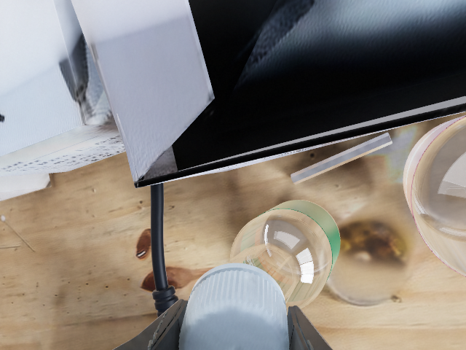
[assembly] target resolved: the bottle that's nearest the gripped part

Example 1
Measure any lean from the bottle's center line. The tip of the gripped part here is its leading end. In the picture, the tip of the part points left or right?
left
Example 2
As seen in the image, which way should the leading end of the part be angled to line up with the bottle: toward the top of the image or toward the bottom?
bottom
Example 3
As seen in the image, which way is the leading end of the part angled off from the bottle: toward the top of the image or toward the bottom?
top
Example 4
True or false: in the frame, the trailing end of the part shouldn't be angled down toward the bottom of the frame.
True
